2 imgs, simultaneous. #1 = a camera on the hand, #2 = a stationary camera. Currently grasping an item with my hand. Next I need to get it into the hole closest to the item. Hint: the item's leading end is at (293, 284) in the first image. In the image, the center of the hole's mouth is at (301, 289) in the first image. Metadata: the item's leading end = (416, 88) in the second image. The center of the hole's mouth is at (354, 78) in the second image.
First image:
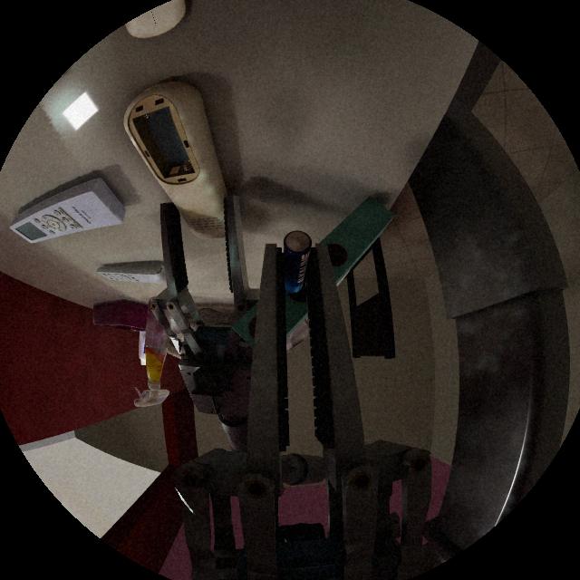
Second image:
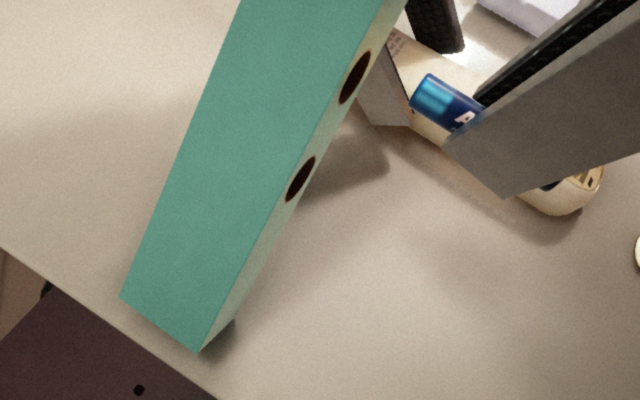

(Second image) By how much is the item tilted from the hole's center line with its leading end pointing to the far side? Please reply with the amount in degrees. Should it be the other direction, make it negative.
-2

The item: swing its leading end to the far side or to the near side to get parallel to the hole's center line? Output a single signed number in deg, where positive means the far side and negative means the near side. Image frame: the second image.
+2
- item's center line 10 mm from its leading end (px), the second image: (448, 108)

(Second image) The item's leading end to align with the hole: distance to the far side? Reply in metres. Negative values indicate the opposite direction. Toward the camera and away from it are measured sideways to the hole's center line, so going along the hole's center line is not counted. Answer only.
-0.0024

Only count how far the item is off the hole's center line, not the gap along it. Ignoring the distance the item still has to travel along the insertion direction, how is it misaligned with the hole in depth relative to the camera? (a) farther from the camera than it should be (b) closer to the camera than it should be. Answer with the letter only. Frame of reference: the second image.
a
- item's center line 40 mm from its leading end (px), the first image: (297, 245)
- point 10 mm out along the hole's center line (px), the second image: (386, 96)
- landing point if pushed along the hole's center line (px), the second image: (367, 59)
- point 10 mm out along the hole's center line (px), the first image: (302, 283)
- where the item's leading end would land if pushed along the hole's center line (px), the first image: (292, 292)
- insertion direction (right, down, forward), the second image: [-0.83, -0.53, 0.14]

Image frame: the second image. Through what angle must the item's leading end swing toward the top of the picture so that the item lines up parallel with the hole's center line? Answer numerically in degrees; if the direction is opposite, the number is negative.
-2

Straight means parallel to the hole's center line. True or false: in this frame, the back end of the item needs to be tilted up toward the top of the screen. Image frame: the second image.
True
